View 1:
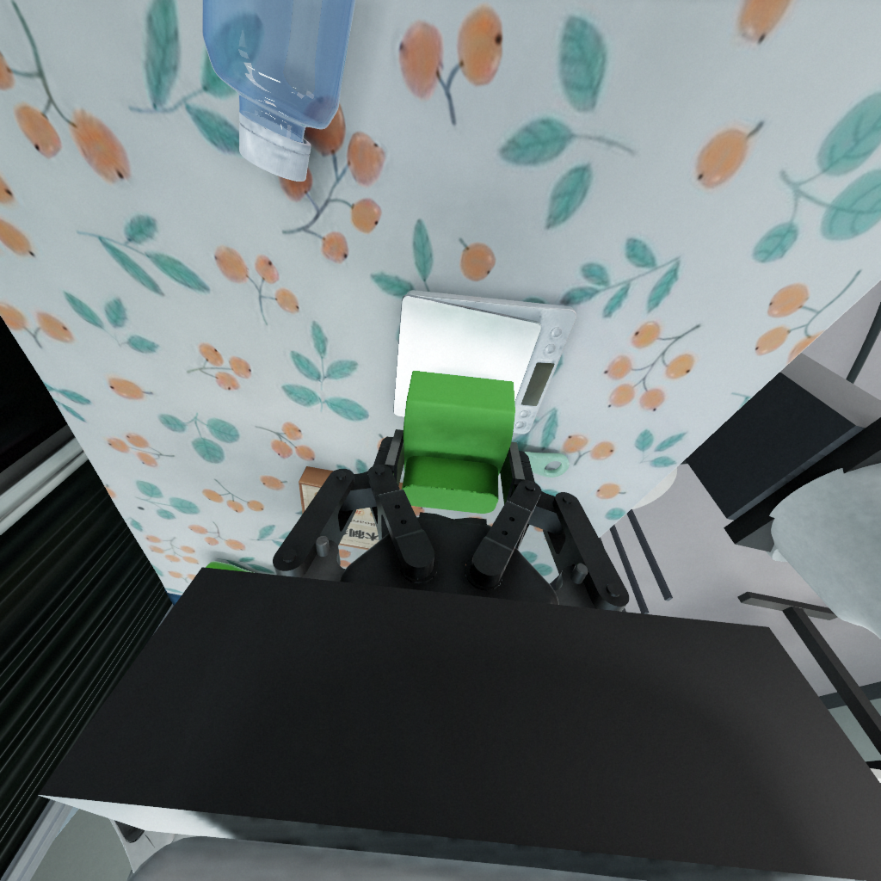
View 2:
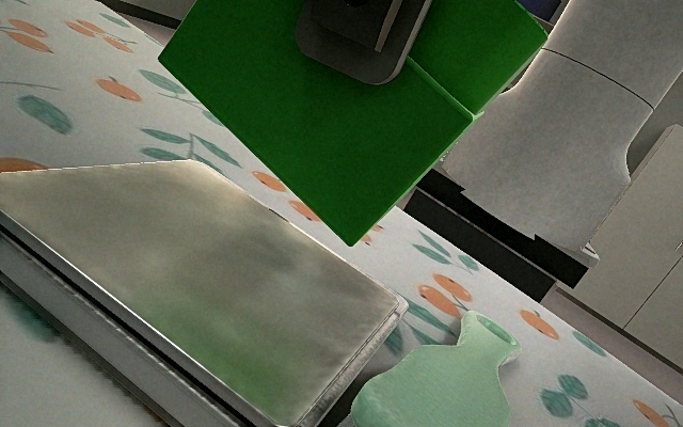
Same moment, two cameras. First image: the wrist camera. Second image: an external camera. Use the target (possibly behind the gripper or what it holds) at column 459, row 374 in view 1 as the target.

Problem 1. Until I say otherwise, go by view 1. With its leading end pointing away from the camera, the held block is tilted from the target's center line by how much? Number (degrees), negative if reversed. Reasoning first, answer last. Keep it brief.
If it were straight, the held block would be seen about 35° from end-on
It's seen about 48° from end-on
Its back end leans 48 - 35 = 13° away from the camera, so its leading end points toward the camera
So: -13
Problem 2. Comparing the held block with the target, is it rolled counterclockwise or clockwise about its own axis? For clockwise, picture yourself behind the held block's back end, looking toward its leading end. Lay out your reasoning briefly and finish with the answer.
Across its leading end, its midline runs from [412, 404] to [503, 415]
Matched to the target, that would run from [412, 402] to [502, 417]
So it's rolled about 4° counterclockwise
So: Counterclockwise
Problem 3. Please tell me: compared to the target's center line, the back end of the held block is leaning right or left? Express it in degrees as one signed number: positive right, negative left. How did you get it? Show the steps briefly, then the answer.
Leading end at [457, 410]
50 mm back along its center line: [452, 472]
If it were straight, that would be at [455, 461]
The difference has a component of 2.7 px left
At about 1.73 px/mm, that's 2.7 / 1.73 = 1.6 mm
Its back end leans asin(1.6 / 50) = 2° that way, so its leading end points right
So: -2
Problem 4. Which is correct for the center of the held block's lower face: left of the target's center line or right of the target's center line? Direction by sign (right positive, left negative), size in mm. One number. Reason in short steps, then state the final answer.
Leading end at [457, 410], target at [459, 374]
Gap along the axis ≈ 40.6 mm
Pushed straight on, it lands at [458, 379]
Its miss has a component of 0.8 px left
Scale that way ≈ 1.31 px/mm
Offset = 0.8 / 1.31 = 0.6 mm
So: -0.6
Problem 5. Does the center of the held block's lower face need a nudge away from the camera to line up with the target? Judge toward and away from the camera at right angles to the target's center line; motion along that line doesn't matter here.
No
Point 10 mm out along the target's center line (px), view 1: [459, 380]
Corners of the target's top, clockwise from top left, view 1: [401, 294], [545, 320], [503, 434], [392, 416]
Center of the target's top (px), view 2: [225, 250]
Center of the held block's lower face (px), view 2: [298, 142]
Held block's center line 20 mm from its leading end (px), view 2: [344, 86]
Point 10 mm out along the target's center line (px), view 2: [239, 223]
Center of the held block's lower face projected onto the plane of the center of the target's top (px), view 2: [237, 259]
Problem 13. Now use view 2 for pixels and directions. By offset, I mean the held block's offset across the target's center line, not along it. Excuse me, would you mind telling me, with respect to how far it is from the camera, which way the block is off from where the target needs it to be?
Too near the camera
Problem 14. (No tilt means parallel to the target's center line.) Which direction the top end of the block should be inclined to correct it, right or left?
It should be inclined to the left.
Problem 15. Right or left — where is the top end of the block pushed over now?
It is pushed over to the right.
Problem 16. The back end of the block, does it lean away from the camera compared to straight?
No
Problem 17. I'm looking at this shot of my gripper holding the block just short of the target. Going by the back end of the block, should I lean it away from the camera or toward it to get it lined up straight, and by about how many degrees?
Away from the camera, 4°
